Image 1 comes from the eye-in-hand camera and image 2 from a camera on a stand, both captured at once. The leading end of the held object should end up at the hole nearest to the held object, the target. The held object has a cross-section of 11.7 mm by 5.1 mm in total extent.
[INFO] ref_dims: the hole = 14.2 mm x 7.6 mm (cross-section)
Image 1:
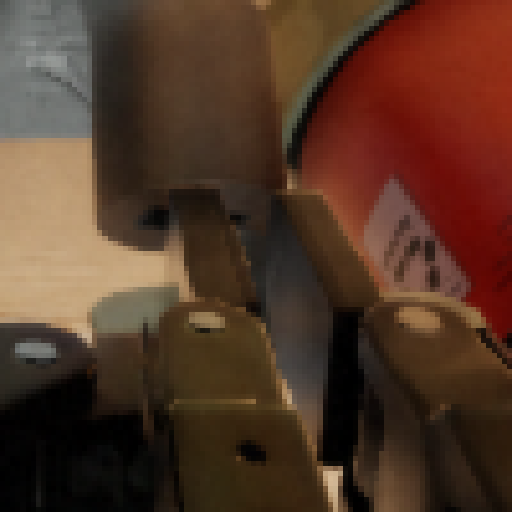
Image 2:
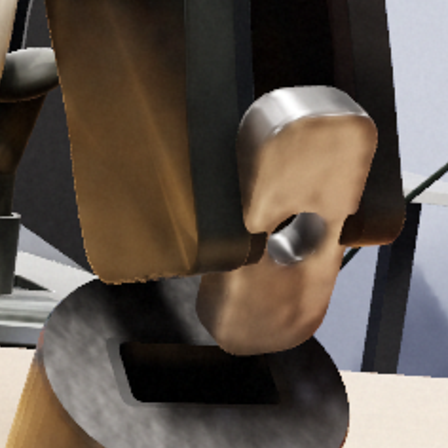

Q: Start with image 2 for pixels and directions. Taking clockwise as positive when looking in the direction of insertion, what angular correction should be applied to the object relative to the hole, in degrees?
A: 12.0°

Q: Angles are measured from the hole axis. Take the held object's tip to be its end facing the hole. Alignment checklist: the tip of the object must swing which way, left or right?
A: left

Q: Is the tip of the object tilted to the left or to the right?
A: The tip is tilted to the right.

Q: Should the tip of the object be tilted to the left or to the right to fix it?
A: The tip should be tilted to the left.

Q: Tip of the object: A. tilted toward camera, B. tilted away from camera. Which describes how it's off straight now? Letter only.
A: A

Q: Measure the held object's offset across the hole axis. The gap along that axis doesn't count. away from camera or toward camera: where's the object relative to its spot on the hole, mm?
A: away from camera, 4.4 mm

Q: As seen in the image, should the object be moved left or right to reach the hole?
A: Left

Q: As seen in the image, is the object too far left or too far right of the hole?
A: Too far right

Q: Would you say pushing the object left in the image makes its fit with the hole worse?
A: No
